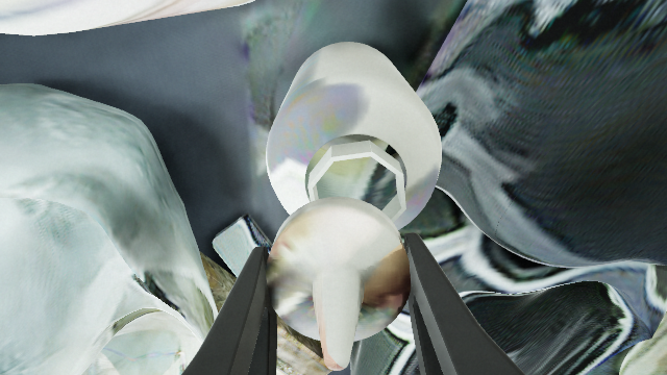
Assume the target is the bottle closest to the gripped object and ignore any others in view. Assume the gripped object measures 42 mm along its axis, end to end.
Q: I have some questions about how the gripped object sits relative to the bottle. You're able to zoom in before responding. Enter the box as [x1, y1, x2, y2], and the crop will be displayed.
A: [210, 45, 540, 375]
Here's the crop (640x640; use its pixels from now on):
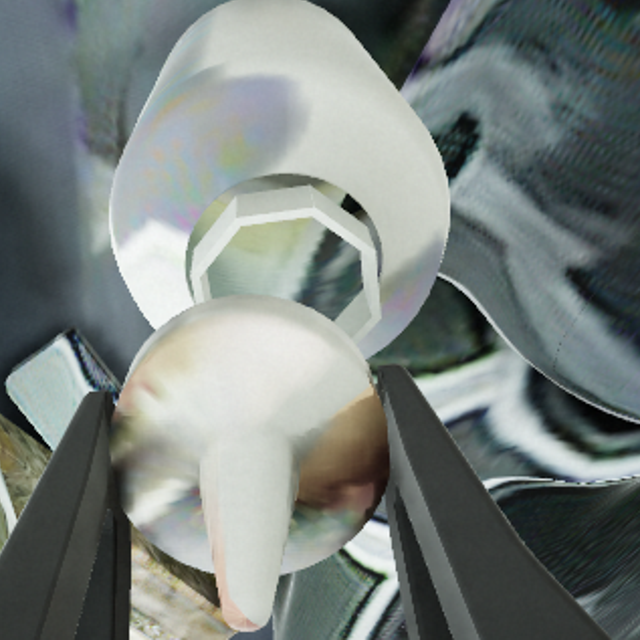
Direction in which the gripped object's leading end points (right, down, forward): [0.02, -0.31, 0.95]
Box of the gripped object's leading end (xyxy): [122, 292, 377, 521]
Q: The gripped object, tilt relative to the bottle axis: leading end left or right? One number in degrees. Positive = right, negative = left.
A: 1
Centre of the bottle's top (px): [287, 297]
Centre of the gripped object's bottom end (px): [249, 412]
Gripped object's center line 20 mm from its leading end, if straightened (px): [251, 509]
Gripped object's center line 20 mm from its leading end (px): [248, 489]
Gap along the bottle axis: 17.7 mm
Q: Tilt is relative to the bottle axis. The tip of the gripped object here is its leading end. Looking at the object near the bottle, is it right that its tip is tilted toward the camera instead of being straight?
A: No
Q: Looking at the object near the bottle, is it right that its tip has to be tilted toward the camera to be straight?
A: Yes
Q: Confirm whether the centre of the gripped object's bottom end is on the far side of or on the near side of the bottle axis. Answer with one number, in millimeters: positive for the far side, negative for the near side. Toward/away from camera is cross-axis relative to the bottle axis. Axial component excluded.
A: 9.1
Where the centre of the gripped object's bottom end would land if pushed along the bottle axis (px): [248, 349]
